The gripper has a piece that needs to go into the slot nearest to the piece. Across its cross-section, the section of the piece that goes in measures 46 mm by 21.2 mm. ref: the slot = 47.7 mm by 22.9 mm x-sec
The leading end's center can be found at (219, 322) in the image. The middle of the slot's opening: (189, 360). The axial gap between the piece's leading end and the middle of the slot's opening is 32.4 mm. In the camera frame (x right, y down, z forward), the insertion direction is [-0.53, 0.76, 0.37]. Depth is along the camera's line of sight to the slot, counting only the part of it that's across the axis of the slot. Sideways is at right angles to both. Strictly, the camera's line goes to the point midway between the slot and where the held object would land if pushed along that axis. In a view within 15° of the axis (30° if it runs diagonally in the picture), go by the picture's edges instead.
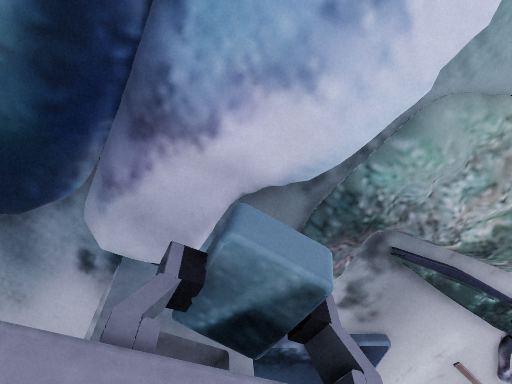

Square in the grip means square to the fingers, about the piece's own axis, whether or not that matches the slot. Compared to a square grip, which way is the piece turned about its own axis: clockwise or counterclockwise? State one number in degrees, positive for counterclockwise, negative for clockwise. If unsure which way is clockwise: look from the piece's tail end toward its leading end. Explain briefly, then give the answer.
Across its leading end, its midline runs from (178, 302) to (258, 341)
Square in the fingers, that would run from (175, 311) to (259, 332)
So it's rolled about 13° clockwise
Answer: -13
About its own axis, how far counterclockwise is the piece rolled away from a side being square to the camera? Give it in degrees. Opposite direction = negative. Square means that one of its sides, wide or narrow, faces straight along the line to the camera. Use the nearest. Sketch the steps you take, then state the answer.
Across its leading end, its midline runs from (178, 302) to (258, 341)
Square to the camera, that would run from (186, 292) to (254, 354)
So it's rolled about 18° counterclockwise
Answer: 18
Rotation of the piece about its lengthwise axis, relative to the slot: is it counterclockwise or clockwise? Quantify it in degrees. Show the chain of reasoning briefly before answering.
Across its leading end, its midline runs from (178, 302) to (258, 341)
Matched to the slot, that would run from (175, 311) to (259, 332)
So it's rolled about 13° clockwise
Answer: 13° clockwise
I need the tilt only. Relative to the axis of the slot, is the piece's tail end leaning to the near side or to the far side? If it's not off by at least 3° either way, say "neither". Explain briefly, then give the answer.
Leading end at (219, 322)
50 mm back along its center line: (268, 260)
If it were straight, that would be at (276, 250)
The difference has a component of 11.3 px to the near side
At about 1.19 px/mm, that's 11.3 / 1.19 = 9.5 mm
Its tail end leans asin(9.5 / 50) = 11° that way, so its leading end points to the far side
Answer: Near side
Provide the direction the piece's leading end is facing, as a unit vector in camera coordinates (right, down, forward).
[-0.45, 0.71, 0.54]
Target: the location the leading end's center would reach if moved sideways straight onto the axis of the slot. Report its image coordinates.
(220, 322)
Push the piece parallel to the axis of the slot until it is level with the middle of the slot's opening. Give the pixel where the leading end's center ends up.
(189, 360)
